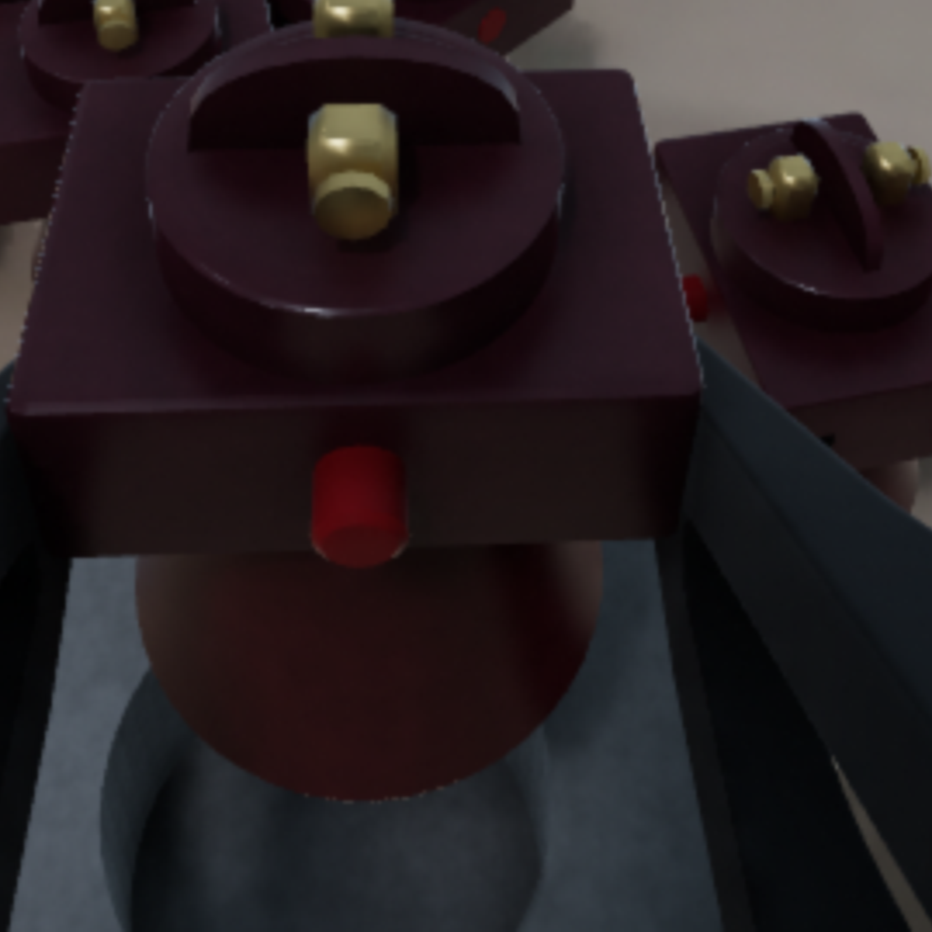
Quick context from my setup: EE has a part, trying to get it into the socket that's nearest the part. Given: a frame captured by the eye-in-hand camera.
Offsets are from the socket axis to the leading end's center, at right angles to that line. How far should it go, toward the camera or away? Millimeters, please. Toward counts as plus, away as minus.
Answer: +9 mm
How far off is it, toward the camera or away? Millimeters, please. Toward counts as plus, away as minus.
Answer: -9 mm
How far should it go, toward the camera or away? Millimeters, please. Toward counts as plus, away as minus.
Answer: +9 mm
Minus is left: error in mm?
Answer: 6 mm
